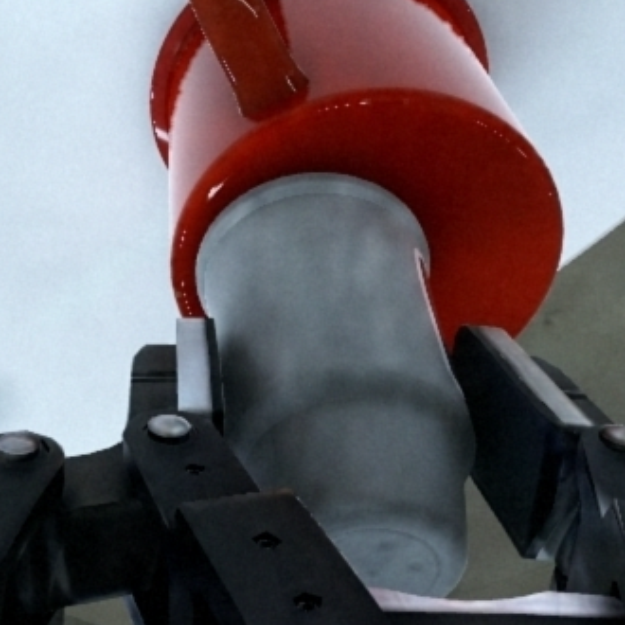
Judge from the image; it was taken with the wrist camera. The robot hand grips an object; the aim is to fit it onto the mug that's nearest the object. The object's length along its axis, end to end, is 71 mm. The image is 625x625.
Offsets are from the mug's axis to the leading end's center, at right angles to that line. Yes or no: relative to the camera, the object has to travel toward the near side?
No
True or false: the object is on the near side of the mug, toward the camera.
True
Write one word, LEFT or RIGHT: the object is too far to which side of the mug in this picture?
LEFT
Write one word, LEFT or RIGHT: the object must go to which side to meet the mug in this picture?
RIGHT
